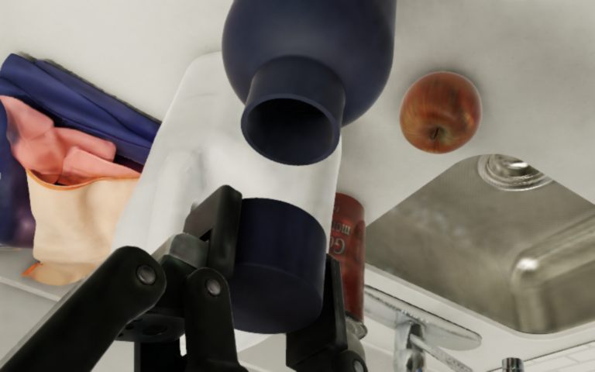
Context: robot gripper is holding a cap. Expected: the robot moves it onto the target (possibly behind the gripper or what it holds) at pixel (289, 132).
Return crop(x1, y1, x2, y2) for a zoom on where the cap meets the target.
crop(90, 42, 420, 372)
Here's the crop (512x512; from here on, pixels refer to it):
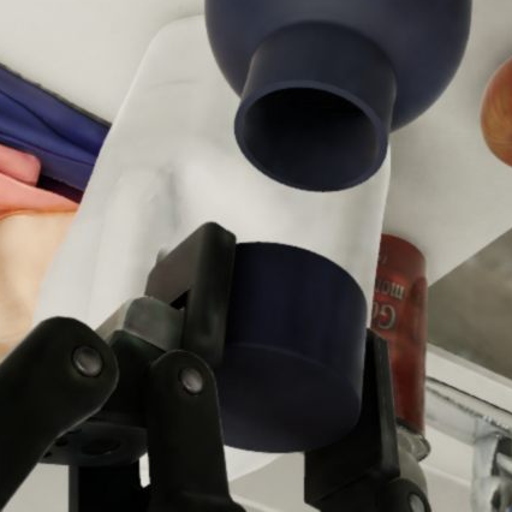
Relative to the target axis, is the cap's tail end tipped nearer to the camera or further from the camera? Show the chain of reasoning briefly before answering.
Leading end at [273, 302]
20 mm back along its center line: [260, 378]
If it were straight, that would be at [255, 381]
The difference has a component of 3.8 px nearer to the camera
At about 2.15 px/mm, that's 3.8 / 2.15 = 1.8 mm
Its tail end leans asin(1.8 / 20) = 5° that way, so its leading end points further from the camera
Answer: Nearer
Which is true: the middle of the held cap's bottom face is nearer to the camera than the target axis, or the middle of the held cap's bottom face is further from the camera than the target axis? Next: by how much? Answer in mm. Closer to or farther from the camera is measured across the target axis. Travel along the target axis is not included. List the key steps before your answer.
Leading end at [273, 302], target at [310, 140]
Gap along the axis ≈ 34.3 mm
Pushed straight on, it lands at [299, 189]
Its miss has a component of 50.1 px further from the camera
Scale that way ≈ 2.75 px/mm
Offset = 50.1 / 2.75 = 18.2 mm
Answer: Further, 18.2 mm
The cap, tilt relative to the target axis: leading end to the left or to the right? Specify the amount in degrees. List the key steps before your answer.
Leading end at [273, 302]
20 mm back along its center line: [260, 378]
If it were straight, that would be at [255, 381]
The difference has a component of 3.9 px to the right
At about 4.79 px/mm, that's 3.9 / 4.79 = 0.8 mm
Its tail end leans asin(0.8 / 20) = 2° that way, so its leading end points to the left
Answer: Left, 2°
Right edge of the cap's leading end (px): [365, 320]
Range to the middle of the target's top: 18.2 cm
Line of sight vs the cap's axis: 53°
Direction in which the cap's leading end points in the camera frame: [0.10, -0.72, 0.68]
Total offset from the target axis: 18.2 mm
